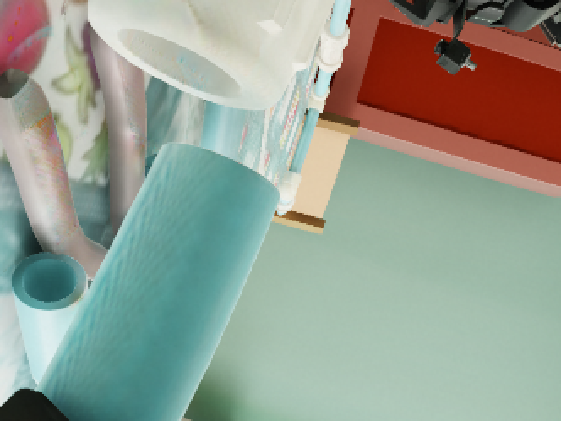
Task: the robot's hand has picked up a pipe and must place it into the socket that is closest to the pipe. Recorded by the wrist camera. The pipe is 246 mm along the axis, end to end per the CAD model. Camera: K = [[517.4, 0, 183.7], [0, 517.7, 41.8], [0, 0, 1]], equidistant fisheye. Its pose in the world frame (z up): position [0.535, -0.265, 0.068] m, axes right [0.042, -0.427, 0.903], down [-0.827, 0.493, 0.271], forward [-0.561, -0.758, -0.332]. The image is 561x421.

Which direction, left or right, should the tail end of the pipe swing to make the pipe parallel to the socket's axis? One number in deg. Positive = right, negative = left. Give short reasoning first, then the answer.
Leading end at [223, 168]
30 mm back along its center line: [141, 338]
If it were straight, that would be at [143, 334]
The difference has a component of 2.5 px left
At about 6.47 px/mm, that's 2.5 / 6.47 = 0.4 mm
Its tail end leans asin(0.4 / 30) = 1° that way, so its leading end points right
Final answer: +1
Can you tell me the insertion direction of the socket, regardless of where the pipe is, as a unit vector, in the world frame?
[0.56, -0.83, 0.05]
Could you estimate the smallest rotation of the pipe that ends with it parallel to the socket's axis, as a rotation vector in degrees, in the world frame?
[-2, -1, 10]
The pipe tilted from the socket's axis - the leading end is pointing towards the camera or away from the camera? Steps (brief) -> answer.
If it were straight, the pipe would be seen about 84° from end-on
It's seen about 74° from end-on
Its tail end leans 84 - 74 = 10° towards the camera, so its leading end points away from the camera
Final answer: away
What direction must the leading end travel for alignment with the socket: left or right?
left
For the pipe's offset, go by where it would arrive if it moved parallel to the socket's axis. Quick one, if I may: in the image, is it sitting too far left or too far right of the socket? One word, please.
right
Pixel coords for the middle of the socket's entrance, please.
[178, 66]
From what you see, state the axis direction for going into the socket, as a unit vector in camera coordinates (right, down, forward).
[0.42, -0.86, 0.29]
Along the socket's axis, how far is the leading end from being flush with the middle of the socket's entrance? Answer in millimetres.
11.7 mm
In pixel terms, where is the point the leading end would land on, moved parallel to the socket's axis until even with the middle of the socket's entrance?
[251, 104]
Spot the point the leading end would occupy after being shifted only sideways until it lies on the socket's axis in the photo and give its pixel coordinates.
[146, 130]
